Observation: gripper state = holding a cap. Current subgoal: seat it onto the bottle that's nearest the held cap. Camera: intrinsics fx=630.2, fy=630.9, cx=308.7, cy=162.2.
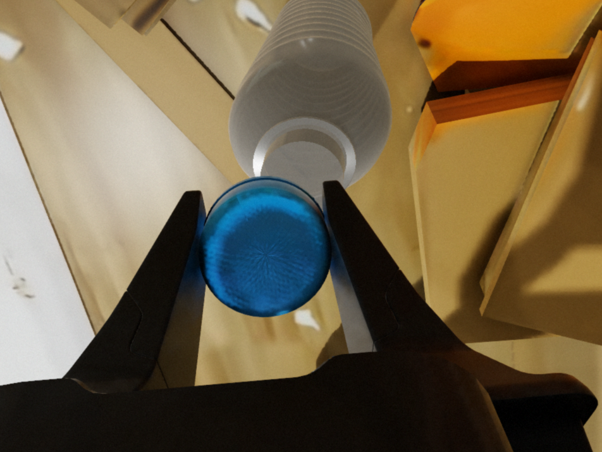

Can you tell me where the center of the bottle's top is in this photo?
[301, 179]
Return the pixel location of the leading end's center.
[266, 237]
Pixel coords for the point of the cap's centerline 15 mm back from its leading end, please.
[266, 253]
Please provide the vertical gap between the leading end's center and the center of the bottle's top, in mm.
39 mm
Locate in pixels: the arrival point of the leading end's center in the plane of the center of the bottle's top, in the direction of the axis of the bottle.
[274, 169]
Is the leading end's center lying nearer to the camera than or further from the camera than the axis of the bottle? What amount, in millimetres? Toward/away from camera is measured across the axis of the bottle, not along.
Nearer, 3 mm
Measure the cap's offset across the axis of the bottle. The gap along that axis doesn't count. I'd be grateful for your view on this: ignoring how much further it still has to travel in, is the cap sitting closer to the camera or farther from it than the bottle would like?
closer
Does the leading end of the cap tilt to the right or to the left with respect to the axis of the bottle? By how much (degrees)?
Left, 2.8°
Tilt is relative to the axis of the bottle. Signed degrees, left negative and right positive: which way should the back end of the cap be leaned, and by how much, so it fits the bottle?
-2.8°
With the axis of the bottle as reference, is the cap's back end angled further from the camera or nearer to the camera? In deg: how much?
Nearer, 19.0°
